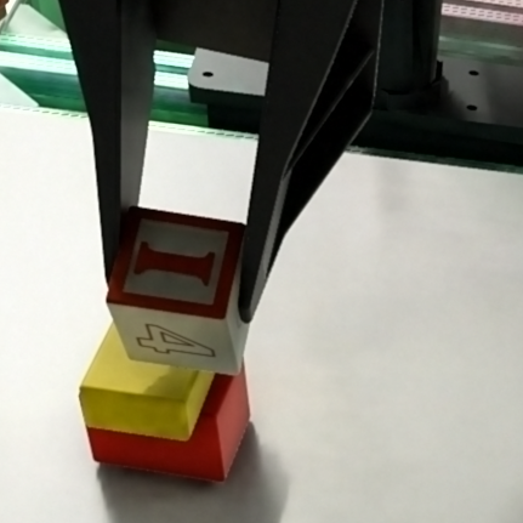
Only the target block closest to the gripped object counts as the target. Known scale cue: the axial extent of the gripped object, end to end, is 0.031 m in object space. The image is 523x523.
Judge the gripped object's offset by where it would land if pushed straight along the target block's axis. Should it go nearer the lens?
No

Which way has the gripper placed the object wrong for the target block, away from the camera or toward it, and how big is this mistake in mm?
Toward the camera, 12.8 mm.

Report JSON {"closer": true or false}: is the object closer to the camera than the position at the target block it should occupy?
{"closer": true}

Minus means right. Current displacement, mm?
-9.0 mm

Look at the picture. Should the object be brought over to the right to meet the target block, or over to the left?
left

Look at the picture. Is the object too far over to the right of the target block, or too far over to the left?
right

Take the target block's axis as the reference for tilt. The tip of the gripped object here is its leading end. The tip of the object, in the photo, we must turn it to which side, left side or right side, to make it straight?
left

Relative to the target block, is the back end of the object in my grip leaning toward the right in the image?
No

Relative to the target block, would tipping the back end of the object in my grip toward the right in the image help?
Yes

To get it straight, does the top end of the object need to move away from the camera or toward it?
Away

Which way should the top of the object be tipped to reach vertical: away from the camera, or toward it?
away

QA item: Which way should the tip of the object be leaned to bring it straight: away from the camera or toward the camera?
The tip should be leaned 22° toward the camera.
